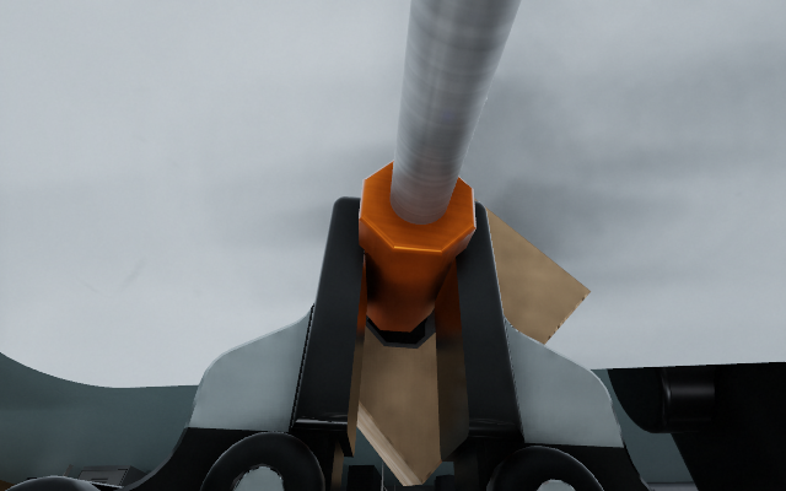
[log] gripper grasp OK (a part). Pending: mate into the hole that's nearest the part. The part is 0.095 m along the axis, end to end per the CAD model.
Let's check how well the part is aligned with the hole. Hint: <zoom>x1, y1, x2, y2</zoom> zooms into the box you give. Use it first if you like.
<zoom>200, 61, 630, 491</zoom>
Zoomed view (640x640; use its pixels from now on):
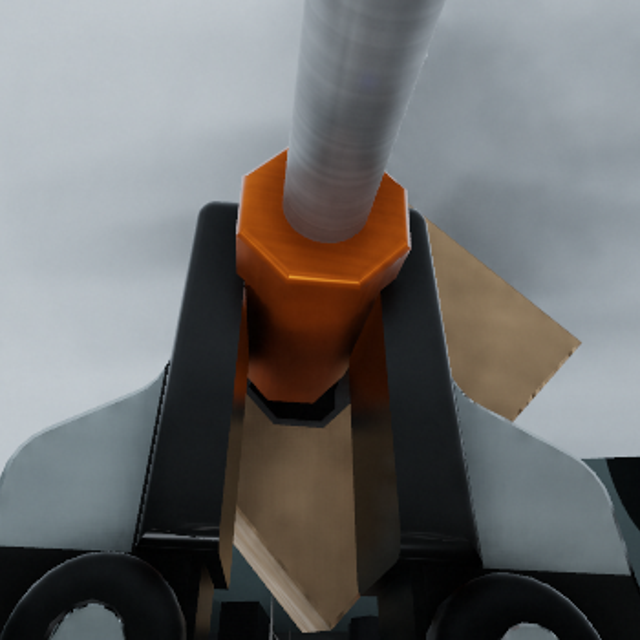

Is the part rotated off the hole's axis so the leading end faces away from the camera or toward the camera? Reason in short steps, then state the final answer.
If it were straight, the part would be seen about 26° from end-on
It's seen about 20° from end-on
Its tail end leans 26 - 20 = 6° toward the camera, so its leading end points away from the camera
=> away

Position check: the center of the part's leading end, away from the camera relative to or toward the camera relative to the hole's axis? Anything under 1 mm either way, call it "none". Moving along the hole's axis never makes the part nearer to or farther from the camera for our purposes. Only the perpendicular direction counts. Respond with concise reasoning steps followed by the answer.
Leading end at (292, 352), hole at (300, 370)
Gap along the axis ≈ 9.9 mm
Pushed straight in, it lands at (286, 377)
Its miss has a component of 10.3 px toward the camera
Scale that way ≈ 5.39 px/mm
Offset = 10.3 / 5.39 = 1.9 mm
=> toward

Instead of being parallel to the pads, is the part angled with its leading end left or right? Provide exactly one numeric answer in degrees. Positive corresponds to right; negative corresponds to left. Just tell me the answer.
-2

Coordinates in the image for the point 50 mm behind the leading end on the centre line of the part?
(343, 130)

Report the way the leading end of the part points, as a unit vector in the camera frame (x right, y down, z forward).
[-0.07, 0.46, 0.88]

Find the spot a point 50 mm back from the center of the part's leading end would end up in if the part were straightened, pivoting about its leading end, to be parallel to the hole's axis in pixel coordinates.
(351, 84)

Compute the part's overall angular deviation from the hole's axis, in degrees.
6 degrees

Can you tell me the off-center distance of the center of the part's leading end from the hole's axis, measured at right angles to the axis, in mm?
2.8 mm
